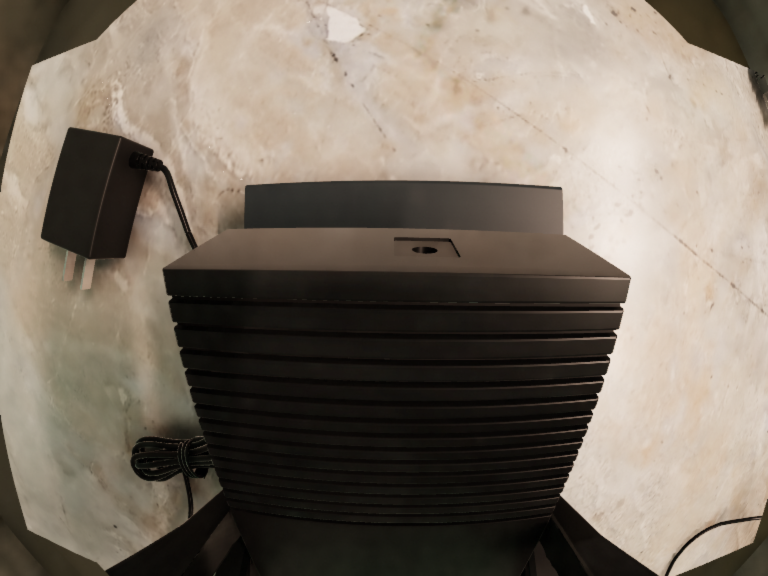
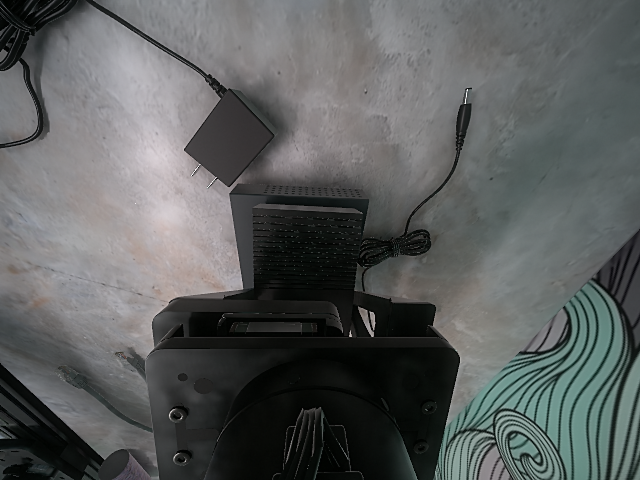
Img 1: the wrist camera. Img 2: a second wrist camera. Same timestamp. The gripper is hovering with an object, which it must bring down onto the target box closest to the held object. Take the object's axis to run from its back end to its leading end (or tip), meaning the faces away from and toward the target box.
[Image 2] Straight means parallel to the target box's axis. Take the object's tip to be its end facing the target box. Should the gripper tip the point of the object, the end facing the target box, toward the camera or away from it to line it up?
Toward the camera
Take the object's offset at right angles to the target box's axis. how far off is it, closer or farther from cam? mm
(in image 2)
closer, 6.0 mm
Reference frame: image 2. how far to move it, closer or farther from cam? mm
farther, 6.0 mm
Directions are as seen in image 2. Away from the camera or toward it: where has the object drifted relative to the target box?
Toward it
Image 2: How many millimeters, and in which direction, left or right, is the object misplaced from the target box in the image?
4.1 mm, right
